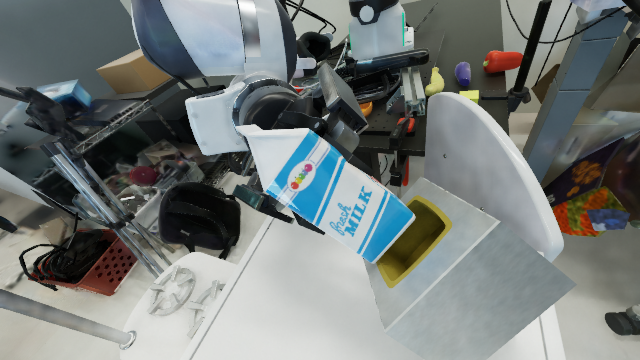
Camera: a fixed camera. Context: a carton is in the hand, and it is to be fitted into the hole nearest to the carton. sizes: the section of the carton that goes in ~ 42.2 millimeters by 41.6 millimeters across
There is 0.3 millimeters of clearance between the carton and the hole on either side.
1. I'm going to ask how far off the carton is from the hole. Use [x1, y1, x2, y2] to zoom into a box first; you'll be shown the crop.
[190, 60, 490, 360]
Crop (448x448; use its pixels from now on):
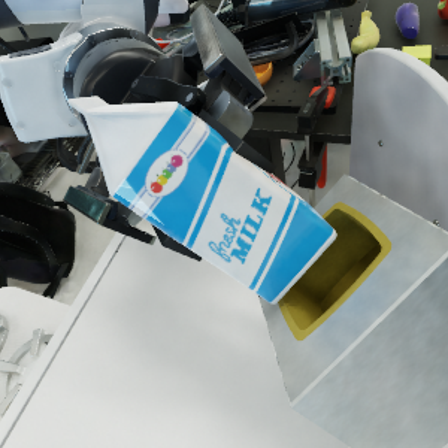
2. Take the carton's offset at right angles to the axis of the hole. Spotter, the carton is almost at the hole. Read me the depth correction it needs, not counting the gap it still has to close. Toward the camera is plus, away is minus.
+19.9 mm
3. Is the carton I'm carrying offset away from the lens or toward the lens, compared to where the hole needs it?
It's offset away from the lens.
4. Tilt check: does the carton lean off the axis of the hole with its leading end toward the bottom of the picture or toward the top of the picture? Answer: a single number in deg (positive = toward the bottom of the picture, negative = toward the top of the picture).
0
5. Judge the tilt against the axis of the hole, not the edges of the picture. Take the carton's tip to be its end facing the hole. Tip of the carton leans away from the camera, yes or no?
Yes
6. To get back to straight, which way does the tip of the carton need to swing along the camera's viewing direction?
Toward the camera
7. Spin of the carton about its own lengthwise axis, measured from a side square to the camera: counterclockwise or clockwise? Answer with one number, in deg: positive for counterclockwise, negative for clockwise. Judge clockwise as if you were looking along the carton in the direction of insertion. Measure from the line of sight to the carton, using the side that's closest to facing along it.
-10
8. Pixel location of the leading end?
(291, 250)
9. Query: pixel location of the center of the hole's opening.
(320, 263)
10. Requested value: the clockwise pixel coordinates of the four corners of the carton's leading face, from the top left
(304, 202), (341, 235), (275, 308), (254, 260)
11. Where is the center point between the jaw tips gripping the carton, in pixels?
(223, 207)
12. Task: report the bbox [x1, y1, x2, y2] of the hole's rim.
[272, 203, 390, 339]
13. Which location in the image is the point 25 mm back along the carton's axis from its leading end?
(247, 217)
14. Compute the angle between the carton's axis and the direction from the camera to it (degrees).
60°
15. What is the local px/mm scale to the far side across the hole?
1.5
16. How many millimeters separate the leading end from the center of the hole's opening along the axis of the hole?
2.4 mm
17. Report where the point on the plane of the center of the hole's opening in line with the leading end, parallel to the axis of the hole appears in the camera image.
(295, 253)
